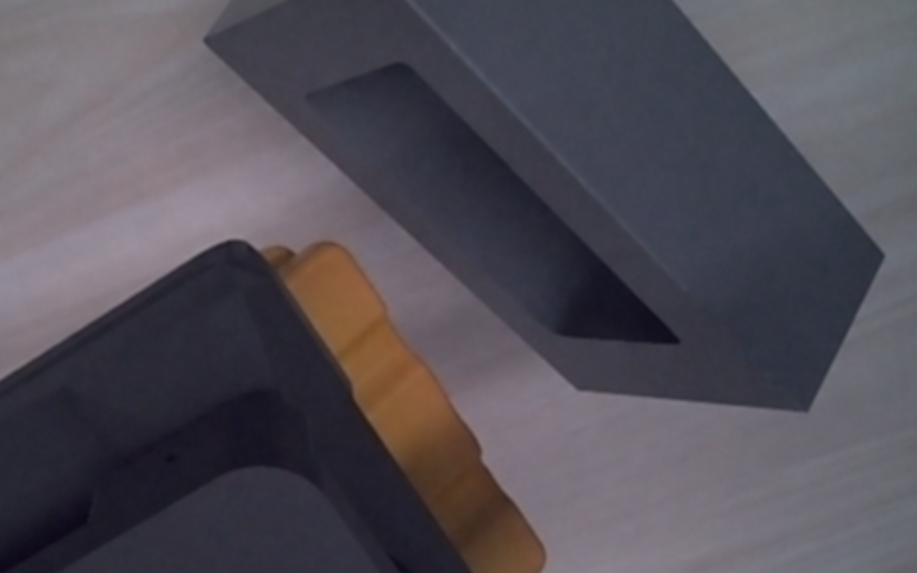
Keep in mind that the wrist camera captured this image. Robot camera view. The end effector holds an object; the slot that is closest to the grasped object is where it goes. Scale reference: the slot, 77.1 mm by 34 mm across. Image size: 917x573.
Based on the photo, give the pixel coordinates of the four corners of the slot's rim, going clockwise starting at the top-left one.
(297, 94), (404, 60), (686, 345), (557, 340)
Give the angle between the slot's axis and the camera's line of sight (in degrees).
64.7 degrees
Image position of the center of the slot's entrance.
(491, 219)
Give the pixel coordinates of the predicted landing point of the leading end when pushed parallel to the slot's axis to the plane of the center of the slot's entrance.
(511, 231)
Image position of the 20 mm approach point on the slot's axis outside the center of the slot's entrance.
(437, 308)
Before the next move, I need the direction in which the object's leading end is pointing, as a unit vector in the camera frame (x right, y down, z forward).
[0.73, -0.62, 0.29]
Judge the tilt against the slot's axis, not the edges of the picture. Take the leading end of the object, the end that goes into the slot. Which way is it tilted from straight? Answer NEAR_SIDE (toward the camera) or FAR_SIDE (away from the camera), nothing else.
FAR_SIDE
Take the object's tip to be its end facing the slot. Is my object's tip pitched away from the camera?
Yes.
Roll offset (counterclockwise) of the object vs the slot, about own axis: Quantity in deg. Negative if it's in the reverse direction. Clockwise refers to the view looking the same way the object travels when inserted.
+1.3
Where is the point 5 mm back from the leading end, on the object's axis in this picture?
(392, 414)
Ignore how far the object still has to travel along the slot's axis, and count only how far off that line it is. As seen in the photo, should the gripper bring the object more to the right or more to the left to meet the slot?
It should bring it more to the left.
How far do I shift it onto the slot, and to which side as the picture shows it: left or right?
4 mm to the left
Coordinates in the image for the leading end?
(412, 396)
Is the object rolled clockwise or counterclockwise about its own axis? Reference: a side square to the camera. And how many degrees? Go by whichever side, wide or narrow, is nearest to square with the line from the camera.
Clockwise, 25.5 degrees
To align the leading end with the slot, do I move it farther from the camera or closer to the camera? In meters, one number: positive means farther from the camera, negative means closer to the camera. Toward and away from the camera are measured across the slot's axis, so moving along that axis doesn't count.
0.000
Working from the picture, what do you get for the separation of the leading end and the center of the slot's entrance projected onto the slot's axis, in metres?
0.036 m
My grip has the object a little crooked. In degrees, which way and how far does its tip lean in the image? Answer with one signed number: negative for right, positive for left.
-15.1°
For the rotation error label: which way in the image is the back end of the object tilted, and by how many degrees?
Left, 15.1°
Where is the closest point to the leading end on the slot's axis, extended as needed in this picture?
(392, 383)
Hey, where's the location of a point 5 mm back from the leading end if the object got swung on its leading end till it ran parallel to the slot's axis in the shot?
(398, 420)
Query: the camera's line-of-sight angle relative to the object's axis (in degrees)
69.1 degrees
